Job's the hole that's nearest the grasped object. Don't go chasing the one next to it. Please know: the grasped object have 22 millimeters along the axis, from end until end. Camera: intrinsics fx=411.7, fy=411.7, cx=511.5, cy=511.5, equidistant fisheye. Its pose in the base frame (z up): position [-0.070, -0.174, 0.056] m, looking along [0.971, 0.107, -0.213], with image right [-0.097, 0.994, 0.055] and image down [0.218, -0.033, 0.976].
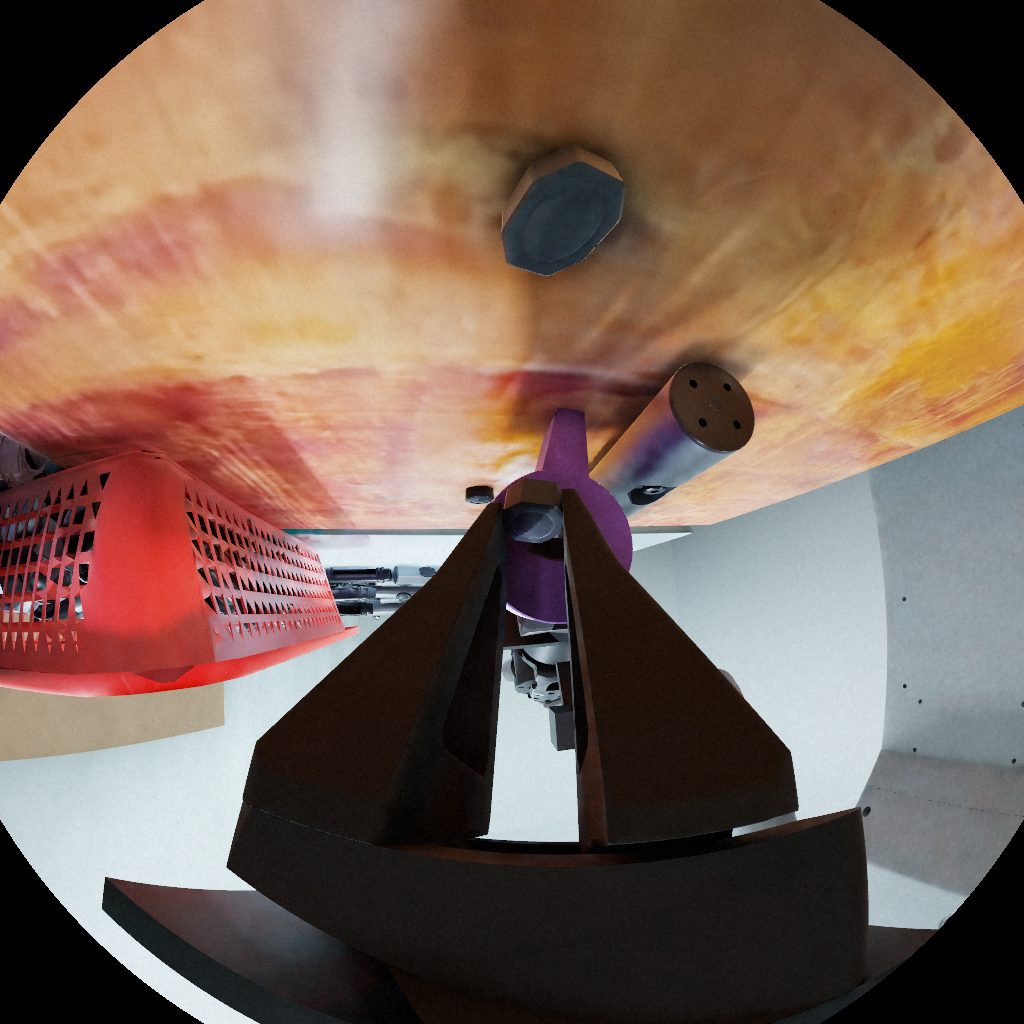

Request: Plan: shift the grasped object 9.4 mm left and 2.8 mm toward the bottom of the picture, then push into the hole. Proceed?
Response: Not yet. That move goes the wrong way. Swing the grasped object's back end 12 degrees toward the bottom of the picture, pivoting on its leading end. Shift the grasped object 9.4 mm right and 2.8 mm toward the bottom of the picture. Then push it straight in.
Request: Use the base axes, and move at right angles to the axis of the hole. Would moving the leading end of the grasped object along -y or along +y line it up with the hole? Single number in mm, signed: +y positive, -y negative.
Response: +9.2
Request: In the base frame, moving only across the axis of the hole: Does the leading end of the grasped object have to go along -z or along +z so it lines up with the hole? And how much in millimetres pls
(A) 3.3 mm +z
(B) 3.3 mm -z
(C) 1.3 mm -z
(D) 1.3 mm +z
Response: A
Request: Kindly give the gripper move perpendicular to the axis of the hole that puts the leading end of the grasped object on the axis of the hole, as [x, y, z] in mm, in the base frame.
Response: [0.0, 9.2, 3.3]
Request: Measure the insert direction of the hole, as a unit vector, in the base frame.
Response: [1.00, 0.00, 0.00]
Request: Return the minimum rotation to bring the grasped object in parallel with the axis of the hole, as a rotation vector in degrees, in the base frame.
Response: [0, 12, 0]
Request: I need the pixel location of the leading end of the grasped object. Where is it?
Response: (527, 531)
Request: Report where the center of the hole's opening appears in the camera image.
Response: (559, 544)
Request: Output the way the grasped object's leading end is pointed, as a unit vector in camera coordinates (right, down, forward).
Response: [-0.08, 0.42, 0.90]
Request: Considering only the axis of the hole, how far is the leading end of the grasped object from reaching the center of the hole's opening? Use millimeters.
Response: Can't tell exactly when looking along the axis: about 0 to 9 mm. A side view would settle it.
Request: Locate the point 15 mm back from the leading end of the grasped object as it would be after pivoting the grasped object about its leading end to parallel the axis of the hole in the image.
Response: (536, 520)
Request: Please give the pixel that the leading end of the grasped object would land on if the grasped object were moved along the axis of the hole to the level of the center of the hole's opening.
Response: (526, 533)
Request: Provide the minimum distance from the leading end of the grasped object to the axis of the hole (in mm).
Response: 9.8 mm
